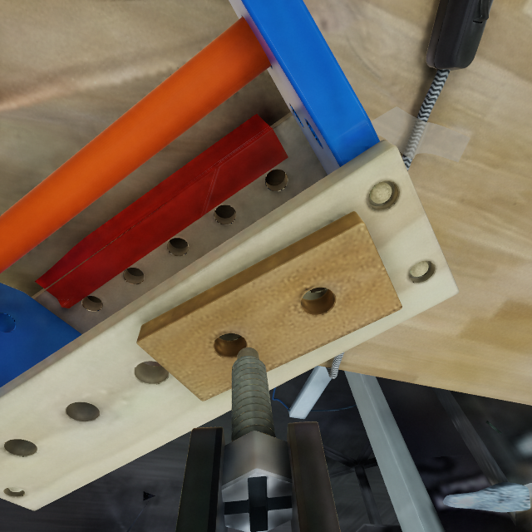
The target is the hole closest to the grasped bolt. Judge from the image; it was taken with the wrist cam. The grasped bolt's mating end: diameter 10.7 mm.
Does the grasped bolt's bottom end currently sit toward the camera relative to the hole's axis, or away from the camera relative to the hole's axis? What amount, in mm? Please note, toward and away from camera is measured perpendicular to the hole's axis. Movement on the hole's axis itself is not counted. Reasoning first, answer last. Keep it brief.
Leading end at (247,355), hole at (230,346)
Gap along the axis ≈ 10.7 mm
Pushed straight in, it lands at (246,333)
Its miss has a component of 11.4 px toward the camera
Scale that way ≈ 1.99 px/mm
Offset = 11.4 / 1.99 = 5.7 mm
Final answer: Toward, 5.7 mm

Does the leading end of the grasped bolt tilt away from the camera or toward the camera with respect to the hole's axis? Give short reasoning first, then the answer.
If it were straight, the grasped bolt would be seen about 47° from end-on
It's seen about 36° from end-on
Its tail end leans 47 - 36 = 11° toward the camera, so its leading end points away from the camera
Final answer: Away

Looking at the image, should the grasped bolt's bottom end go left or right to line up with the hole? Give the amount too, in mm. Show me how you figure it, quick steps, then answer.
Leading end at (247,355), hole at (230,346)
Gap along the axis ≈ 10.7 mm
Pushed straight in, it lands at (246,333)
Its miss has a component of 16.4 px right
Scale that way ≈ 2.73 px/mm
Offset = 16.4 / 2.73 = 6.0 mm
Final answer: Left, 6.0 mm

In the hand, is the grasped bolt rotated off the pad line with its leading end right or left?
Left
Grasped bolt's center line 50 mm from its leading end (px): (257,499)
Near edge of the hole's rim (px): (229,333)
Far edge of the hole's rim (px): (231,357)
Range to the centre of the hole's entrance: 13.5 cm
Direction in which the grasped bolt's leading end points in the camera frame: [-0.09, -0.36, 0.93]
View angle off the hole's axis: 45 degrees
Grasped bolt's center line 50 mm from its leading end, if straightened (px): (260,525)
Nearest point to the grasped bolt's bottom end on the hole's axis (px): (230,368)
